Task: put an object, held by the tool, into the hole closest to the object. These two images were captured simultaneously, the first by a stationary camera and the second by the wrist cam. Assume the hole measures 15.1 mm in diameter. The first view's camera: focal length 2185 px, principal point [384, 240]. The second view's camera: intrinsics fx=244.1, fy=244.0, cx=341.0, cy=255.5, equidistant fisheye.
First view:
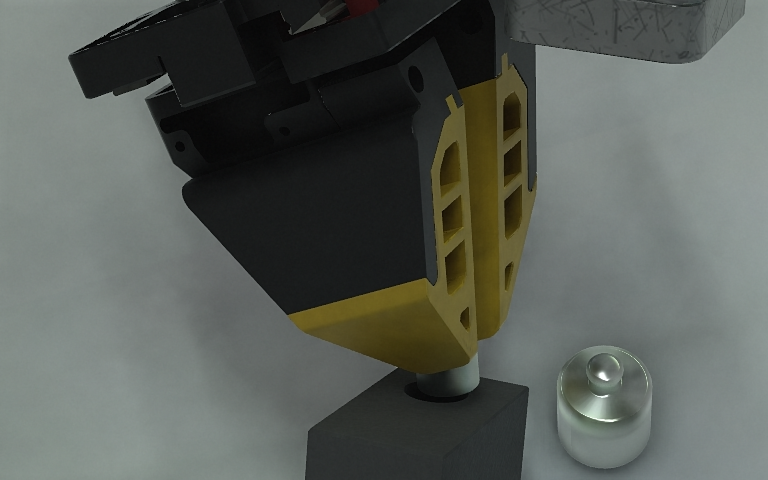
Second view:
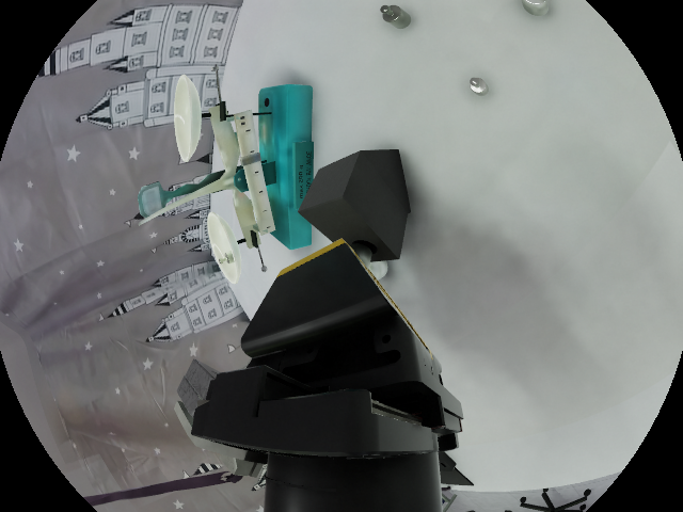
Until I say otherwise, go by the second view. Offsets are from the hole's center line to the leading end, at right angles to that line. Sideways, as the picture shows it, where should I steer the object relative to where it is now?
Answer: Further right
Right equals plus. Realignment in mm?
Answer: 1.9 mm
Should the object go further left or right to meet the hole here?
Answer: right
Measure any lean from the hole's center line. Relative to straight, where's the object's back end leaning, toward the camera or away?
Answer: It's leaning toward the camera.
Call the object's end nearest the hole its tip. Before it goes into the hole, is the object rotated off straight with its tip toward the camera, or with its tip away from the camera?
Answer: It's rotated with its tip away from the camera.
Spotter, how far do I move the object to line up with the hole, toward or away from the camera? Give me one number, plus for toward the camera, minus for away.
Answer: +2.2 mm
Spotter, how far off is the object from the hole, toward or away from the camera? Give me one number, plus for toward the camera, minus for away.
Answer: -2.2 mm
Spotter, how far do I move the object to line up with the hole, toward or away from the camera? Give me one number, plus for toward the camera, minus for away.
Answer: +2.2 mm
